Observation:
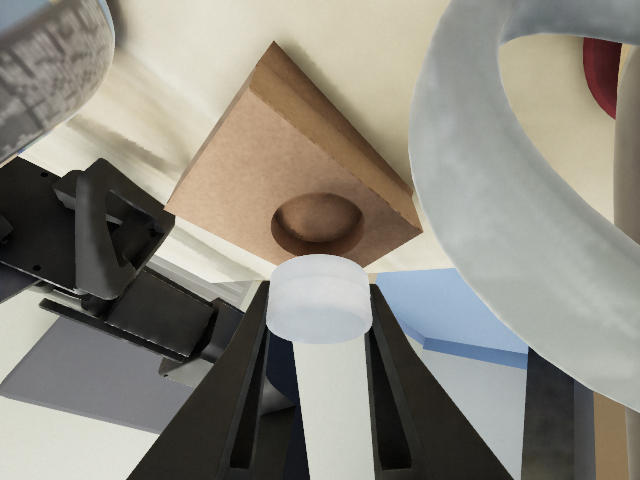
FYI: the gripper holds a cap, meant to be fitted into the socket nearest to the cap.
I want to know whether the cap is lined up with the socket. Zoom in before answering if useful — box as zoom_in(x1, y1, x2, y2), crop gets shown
zoom_in(230, 160, 440, 370)
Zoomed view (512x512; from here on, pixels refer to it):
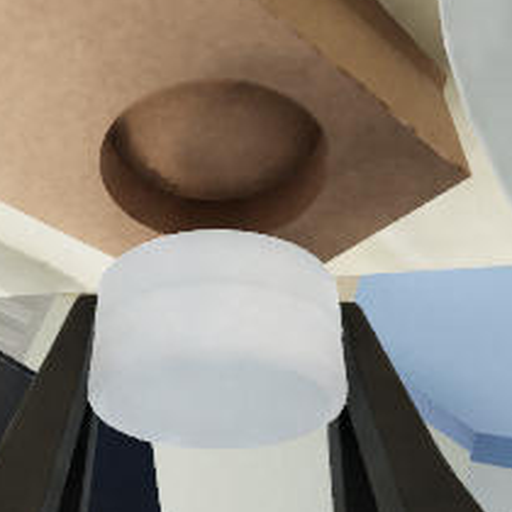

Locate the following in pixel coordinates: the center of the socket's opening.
[215, 170]

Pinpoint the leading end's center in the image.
[217, 296]

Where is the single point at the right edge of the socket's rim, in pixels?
[330, 168]

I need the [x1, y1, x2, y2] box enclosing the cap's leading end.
[98, 228, 337, 349]

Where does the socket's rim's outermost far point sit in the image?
[216, 242]

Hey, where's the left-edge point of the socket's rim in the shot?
[99, 171]

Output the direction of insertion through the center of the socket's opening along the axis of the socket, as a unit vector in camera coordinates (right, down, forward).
[-0.01, -0.74, 0.68]

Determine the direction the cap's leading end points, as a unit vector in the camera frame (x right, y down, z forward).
[0.00, -0.78, 0.62]

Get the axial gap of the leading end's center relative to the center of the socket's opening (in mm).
23

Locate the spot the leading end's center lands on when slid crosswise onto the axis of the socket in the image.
[216, 268]

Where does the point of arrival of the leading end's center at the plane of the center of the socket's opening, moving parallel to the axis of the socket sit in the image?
[216, 199]

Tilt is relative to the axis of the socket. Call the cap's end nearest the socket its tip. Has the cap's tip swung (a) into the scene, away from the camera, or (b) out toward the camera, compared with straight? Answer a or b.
b

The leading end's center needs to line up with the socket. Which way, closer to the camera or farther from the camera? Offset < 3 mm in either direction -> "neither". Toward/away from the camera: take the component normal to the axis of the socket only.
Closer

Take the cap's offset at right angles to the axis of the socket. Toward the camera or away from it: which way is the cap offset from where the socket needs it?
Away
